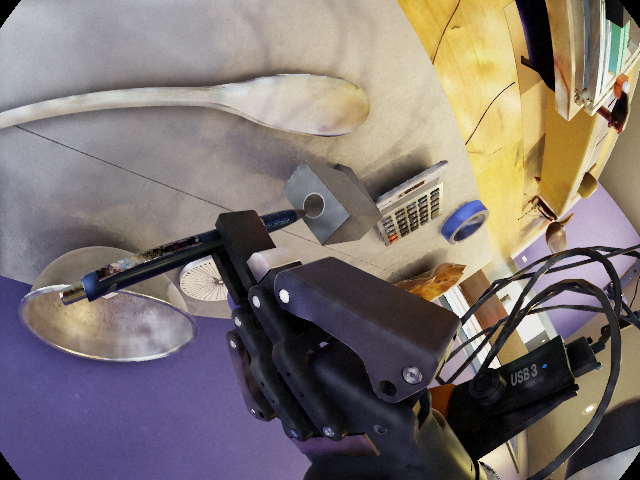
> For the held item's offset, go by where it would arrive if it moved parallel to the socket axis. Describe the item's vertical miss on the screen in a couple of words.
Too far down
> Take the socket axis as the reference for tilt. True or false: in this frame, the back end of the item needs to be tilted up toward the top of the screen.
True
